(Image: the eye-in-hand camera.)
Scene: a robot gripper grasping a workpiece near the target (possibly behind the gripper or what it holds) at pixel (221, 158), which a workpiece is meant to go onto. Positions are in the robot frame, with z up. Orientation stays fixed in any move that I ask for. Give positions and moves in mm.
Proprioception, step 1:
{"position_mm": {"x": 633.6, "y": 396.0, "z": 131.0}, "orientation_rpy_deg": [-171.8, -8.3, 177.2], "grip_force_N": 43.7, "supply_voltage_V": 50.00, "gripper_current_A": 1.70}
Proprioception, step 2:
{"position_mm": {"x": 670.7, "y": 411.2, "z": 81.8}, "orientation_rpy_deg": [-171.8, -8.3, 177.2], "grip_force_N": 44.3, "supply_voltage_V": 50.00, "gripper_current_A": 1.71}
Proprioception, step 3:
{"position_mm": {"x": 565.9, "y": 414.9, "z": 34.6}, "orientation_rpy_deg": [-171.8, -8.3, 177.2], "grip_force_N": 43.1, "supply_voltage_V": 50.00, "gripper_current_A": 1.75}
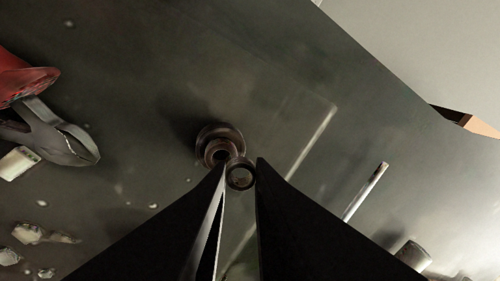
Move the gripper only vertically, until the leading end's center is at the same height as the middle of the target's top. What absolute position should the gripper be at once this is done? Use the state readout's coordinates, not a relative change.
{"x": 565.9, "y": 414.9, "z": 21.9}
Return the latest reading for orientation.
[-171.8, -8.3, 177.2]
